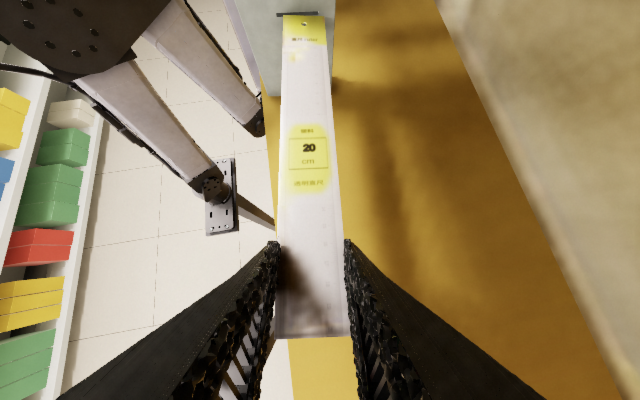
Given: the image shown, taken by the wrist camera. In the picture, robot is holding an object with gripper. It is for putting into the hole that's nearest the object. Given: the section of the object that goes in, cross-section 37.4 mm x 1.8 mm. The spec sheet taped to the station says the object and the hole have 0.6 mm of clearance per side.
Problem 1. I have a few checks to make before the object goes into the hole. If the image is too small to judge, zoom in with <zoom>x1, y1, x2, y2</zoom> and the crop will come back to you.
<zoom>220, 0, 410, 190</zoom>
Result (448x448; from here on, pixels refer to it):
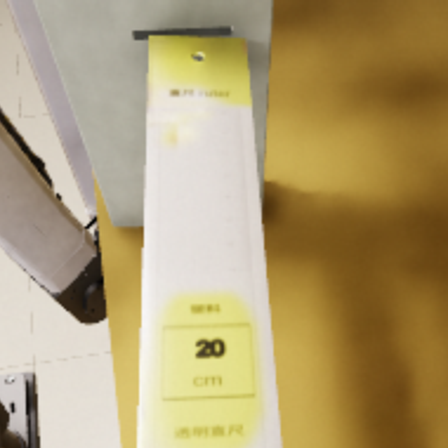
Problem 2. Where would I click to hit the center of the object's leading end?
[197, 38]
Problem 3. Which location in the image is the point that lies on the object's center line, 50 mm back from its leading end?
[200, 126]
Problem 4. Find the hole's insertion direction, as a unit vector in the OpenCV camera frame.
[-0.04, -0.96, 0.27]
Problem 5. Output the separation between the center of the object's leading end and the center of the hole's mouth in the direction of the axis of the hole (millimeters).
2.7 mm
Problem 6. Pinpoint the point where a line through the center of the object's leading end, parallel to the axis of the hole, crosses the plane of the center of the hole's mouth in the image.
[197, 33]
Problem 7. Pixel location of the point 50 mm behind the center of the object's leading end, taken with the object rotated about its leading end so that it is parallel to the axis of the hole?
[200, 136]
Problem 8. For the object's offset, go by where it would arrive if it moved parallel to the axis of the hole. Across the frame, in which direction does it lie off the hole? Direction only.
right
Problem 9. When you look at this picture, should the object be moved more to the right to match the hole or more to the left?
left
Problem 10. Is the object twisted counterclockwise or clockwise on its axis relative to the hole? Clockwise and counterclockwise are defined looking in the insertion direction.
clockwise
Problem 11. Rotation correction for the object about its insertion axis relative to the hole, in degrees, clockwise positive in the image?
-3.4
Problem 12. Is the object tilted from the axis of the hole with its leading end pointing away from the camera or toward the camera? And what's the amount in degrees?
away, 3.7°
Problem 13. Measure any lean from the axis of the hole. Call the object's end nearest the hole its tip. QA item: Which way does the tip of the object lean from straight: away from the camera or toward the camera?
The tip leans 3.7° away from the camera.
